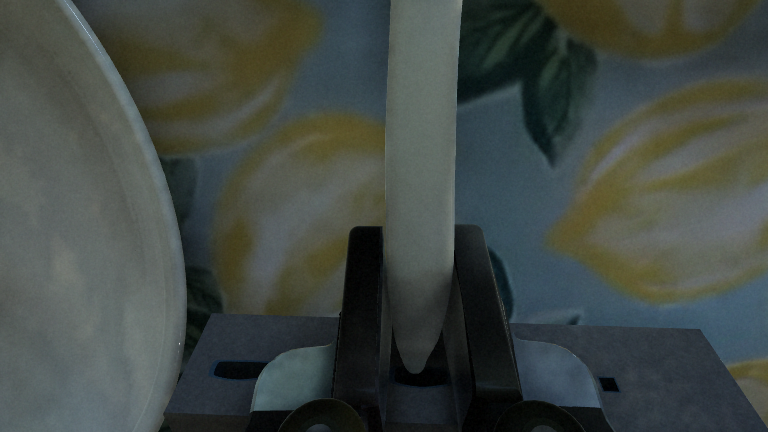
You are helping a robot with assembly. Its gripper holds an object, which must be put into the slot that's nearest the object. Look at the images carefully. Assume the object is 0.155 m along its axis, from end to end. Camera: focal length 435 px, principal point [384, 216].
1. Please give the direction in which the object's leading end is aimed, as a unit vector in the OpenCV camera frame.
[0.01, 0.83, 0.56]
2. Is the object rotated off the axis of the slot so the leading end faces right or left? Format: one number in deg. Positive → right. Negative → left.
0
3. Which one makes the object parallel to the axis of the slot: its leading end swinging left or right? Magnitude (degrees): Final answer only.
0°
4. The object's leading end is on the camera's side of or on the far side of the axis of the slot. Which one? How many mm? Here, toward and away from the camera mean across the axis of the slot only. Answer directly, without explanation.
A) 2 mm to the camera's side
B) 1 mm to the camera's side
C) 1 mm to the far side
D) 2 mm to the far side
D
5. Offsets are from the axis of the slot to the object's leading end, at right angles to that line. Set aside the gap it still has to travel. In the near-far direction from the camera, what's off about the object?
It's too far from the camera.
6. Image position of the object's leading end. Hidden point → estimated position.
[414, 368]
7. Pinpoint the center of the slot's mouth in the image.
[421, 377]
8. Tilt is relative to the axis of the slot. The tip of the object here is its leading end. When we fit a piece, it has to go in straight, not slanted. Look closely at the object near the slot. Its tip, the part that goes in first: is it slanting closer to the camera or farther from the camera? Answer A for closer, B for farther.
A
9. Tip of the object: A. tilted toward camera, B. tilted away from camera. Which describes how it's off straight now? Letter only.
A
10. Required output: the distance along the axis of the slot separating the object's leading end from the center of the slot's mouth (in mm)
1 mm
